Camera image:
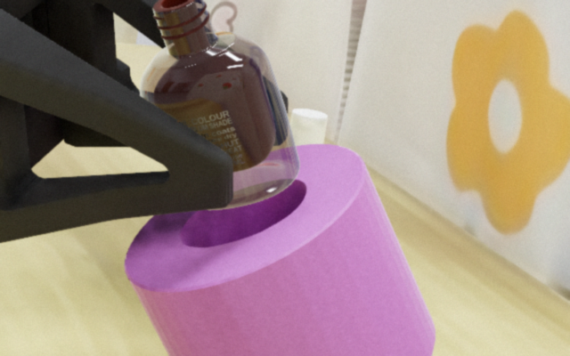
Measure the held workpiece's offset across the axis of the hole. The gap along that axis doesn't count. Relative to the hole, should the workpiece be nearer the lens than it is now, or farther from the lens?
Farther
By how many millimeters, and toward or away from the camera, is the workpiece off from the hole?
2.9 mm toward the camera.
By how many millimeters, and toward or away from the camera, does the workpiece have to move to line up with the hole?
2.9 mm away from the camera.
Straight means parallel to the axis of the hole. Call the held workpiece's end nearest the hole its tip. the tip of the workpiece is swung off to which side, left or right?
left
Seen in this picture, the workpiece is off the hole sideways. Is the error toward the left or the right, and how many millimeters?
Toward the right, 3.0 mm
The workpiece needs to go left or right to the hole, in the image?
Left
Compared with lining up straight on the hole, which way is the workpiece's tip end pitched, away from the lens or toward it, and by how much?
Away from the lens, 4°
